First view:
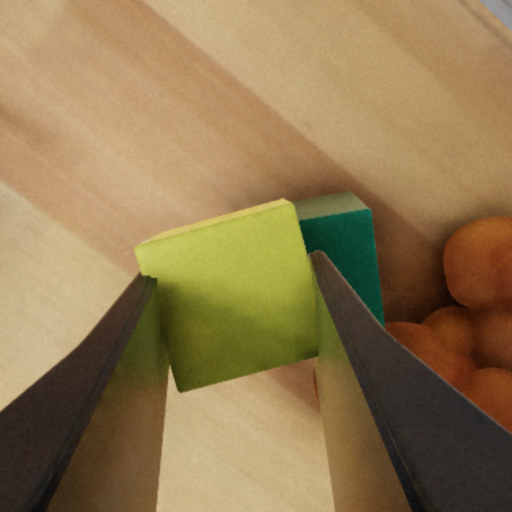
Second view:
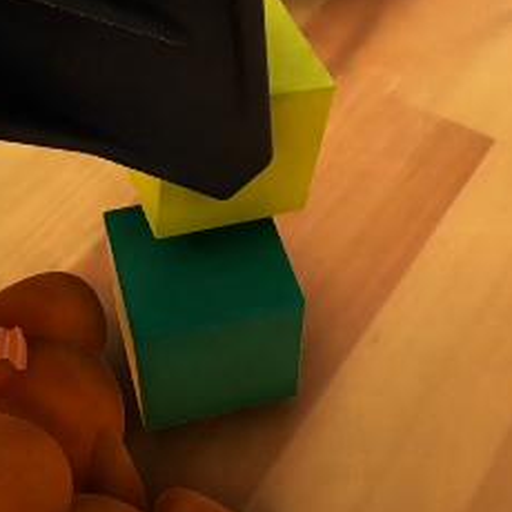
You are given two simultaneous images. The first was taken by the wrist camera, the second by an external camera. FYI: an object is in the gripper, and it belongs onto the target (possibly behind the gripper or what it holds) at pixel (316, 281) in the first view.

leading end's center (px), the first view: x=238, y=276
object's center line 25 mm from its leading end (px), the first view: x=235, y=296
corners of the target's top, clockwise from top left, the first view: x=242, y=229, x=372, y=208, x=386, y=330, x=263, y=349
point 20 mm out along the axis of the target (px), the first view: x=326, y=309
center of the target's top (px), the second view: x=200, y=254
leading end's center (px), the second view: x=204, y=167
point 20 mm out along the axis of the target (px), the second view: x=197, y=173
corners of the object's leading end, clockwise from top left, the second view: x=107, y=126, x=246, y=104, x=306, y=210, x=155, y=241
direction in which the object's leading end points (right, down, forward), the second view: [-0.11, 0.68, 0.72]
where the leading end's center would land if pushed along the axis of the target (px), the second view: x=204, y=179
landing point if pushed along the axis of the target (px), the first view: x=238, y=272
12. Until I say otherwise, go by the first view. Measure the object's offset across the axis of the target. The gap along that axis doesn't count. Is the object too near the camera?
Yes
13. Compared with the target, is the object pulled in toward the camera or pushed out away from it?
Pulled in
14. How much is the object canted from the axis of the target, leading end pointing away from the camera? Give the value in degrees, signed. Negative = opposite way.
7
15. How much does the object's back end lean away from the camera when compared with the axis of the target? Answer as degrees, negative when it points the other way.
-7
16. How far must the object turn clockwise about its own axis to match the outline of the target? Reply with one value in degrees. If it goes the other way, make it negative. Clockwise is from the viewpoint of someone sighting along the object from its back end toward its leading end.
6
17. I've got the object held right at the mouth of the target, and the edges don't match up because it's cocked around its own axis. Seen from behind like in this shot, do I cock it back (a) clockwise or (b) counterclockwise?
a
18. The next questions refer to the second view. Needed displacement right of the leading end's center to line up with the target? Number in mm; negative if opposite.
-1.3
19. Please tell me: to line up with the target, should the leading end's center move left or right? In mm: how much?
left, 1.3 mm
